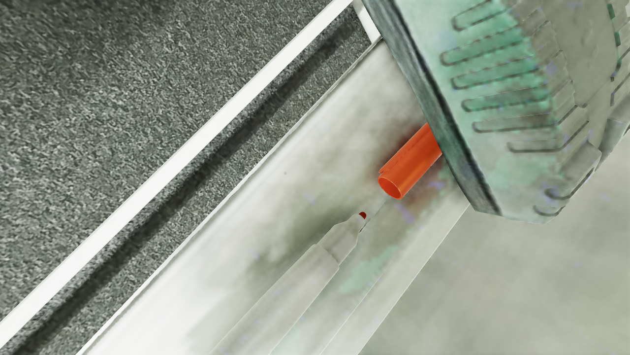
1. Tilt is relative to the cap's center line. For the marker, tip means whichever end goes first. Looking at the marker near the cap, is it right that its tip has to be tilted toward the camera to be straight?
Yes

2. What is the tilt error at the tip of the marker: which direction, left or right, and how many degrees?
Left, 2°

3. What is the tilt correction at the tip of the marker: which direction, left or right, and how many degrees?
Right, 2°

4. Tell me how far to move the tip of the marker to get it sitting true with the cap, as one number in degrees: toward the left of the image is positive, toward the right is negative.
-2°
